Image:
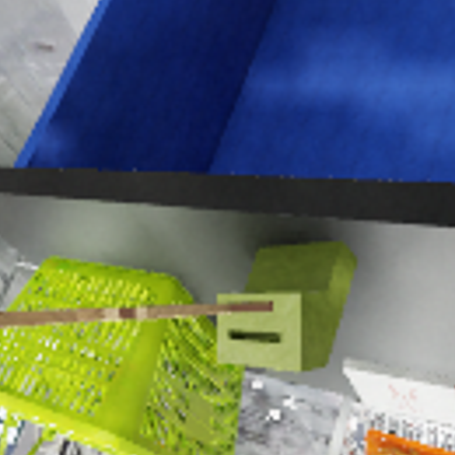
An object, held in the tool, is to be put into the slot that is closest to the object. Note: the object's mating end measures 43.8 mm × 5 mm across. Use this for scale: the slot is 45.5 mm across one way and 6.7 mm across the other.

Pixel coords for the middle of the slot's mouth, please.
(253, 336)
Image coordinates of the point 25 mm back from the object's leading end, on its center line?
(200, 307)
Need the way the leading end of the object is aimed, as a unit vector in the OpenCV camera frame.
[0.73, -0.05, 0.68]
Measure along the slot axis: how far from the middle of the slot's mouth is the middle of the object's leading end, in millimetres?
Unclear at this size: probably 23 to 61 mm. A closer look would settle it.
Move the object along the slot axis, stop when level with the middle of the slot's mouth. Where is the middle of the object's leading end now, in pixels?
(263, 304)
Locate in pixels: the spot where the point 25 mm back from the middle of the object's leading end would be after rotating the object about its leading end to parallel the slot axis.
(199, 308)
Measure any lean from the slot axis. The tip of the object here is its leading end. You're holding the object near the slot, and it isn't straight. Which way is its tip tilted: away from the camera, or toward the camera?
away
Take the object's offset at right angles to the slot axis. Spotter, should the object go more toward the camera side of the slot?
No
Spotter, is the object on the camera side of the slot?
Yes
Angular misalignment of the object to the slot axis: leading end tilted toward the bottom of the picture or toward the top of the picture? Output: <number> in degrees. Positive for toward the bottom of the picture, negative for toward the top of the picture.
0.1
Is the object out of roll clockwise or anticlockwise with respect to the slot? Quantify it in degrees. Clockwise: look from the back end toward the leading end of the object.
1.9° anticlockwise
